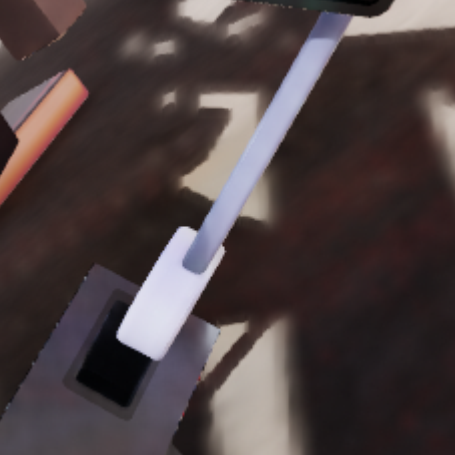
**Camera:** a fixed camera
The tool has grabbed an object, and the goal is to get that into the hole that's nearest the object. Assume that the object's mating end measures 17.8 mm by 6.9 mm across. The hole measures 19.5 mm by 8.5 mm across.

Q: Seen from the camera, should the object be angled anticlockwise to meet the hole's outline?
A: Yes
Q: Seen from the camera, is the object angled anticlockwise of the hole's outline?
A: No
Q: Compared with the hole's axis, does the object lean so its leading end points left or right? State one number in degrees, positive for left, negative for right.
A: 1
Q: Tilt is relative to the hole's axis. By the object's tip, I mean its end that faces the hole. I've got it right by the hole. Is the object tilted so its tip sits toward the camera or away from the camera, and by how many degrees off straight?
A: Tip toward the camera, 7°
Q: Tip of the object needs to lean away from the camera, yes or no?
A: Yes
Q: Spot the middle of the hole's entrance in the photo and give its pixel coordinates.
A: (122, 351)
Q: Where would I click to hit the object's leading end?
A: (143, 341)
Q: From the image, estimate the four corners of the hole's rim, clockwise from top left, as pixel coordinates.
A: (116, 298), (169, 326), (128, 409), (71, 379)
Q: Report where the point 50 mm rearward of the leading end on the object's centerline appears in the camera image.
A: (315, 39)
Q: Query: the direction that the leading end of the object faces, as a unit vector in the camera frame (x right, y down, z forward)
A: [-0.48, 0.70, 0.53]
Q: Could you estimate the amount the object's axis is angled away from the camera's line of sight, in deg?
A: 56°
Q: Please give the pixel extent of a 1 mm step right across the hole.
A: 7.3
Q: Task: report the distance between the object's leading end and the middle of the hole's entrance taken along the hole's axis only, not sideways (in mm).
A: 3.4 mm
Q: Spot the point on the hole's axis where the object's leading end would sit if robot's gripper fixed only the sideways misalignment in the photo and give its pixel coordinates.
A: (131, 335)
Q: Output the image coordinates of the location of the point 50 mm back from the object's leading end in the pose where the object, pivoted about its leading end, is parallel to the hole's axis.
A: (300, 54)
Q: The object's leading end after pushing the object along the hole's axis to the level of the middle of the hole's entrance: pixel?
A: (134, 358)
